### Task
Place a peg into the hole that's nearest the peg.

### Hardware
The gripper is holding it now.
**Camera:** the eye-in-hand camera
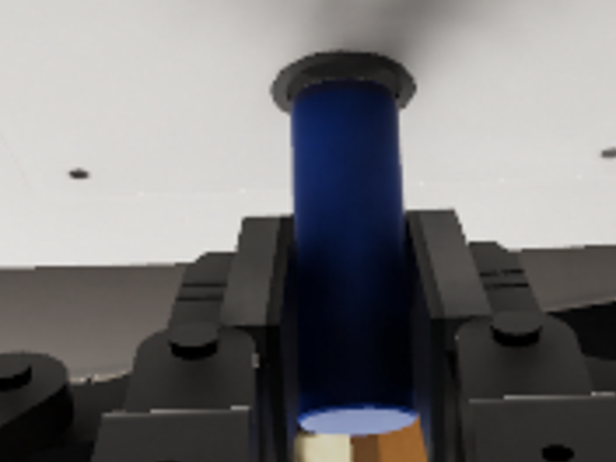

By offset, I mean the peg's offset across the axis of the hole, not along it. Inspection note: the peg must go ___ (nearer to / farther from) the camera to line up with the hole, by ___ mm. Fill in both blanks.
Nearer to, 2.6 mm
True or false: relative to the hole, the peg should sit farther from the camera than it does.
False
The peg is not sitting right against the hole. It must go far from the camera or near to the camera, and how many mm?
Near to the camera, by 2.6 mm.
